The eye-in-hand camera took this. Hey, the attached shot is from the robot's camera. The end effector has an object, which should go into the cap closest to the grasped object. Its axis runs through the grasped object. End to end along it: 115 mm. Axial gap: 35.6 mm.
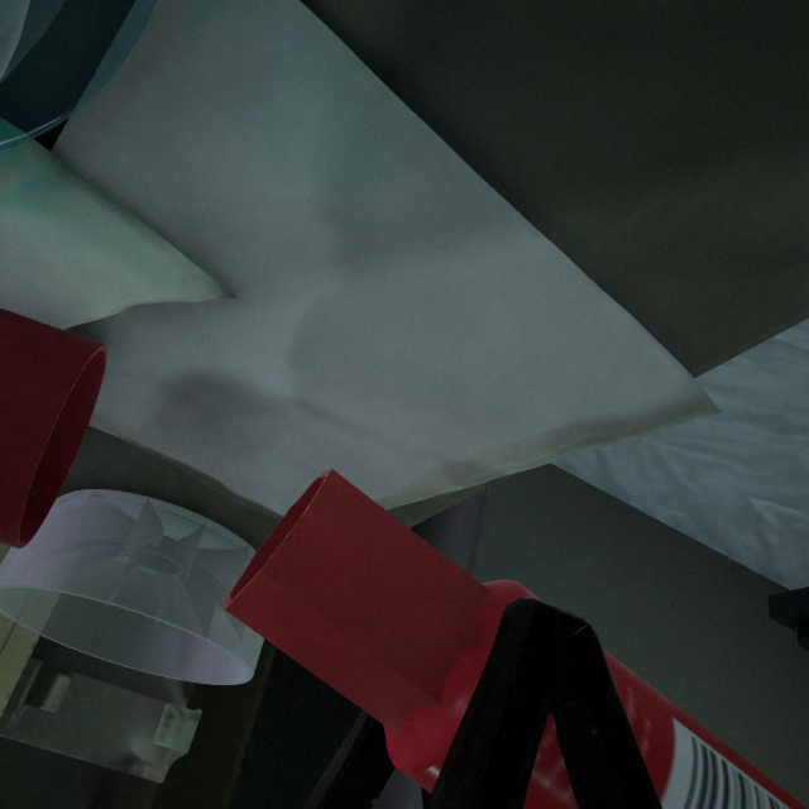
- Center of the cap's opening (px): [65, 444]
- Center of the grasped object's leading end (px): [277, 535]
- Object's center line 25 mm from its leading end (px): [398, 626]
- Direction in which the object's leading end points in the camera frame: [-0.78, -0.62, -0.12]
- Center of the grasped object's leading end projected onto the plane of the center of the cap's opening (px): [51, 463]
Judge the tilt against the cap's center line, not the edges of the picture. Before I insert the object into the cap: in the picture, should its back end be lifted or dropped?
Lifted
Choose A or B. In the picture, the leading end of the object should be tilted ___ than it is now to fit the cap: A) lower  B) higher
A
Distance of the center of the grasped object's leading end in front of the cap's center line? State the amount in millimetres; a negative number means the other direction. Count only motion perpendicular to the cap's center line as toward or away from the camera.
+5.7
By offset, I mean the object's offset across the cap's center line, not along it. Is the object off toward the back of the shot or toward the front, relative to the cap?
Toward the front
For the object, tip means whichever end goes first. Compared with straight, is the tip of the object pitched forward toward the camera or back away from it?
The tip is pitched back away from the camera.
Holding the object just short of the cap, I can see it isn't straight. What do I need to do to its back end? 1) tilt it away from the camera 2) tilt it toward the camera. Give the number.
1
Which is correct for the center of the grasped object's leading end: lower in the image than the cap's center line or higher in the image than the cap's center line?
Lower
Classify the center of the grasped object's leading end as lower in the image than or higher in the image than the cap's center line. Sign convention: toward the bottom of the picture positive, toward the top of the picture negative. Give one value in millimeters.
+3.3
